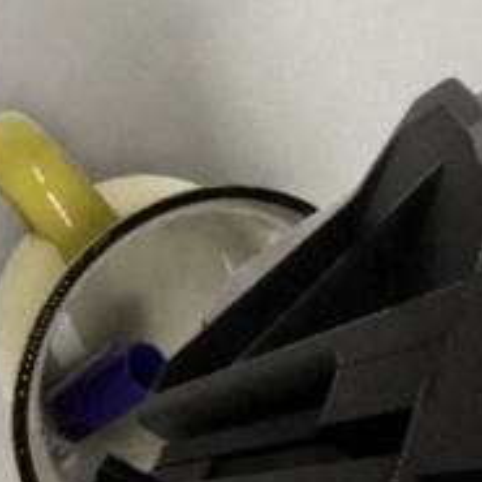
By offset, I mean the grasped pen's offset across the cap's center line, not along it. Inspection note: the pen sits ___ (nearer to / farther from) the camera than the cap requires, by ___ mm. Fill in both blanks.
Farther from, 2.7 mm
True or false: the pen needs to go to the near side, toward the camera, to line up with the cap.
True
